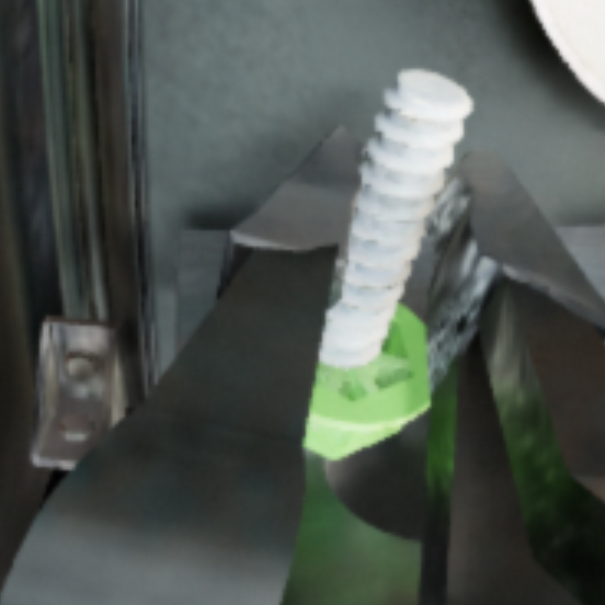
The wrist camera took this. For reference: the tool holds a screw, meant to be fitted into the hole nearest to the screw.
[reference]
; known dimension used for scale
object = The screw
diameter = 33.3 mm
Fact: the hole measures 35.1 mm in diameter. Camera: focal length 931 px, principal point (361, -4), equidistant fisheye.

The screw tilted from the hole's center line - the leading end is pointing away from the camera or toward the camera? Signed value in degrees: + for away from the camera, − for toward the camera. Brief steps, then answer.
If it were straight, the screw would be seen about 50° from end-on
It's seen about 45° from end-on
Its tail end leans 50 - 45 = 5° toward the camera, so its leading end points away from the camera
So: 5

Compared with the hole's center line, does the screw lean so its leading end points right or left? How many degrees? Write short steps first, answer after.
Leading end at (322, 398)
50 mm back along its center line: (410, 148)
If it were straight, that would be at (350, 120)
The difference has a component of 64.1 px right
At about 7.29 px/mm, that's 64.1 / 7.29 = 8.8 mm
Its tail end leans asin(8.8 / 50) = 10° that way, so its leading end points left
So: Left, 10 degrees
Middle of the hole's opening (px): (429, 467)
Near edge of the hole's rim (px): (423, 542)
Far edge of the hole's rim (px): (433, 404)
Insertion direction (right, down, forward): [-0.10, 0.96, 0.25]
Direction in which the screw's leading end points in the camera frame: [-0.26, 0.90, 0.35]
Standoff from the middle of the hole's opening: 11.3 mm
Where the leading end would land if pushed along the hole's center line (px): (317, 448)
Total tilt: 11 degrees
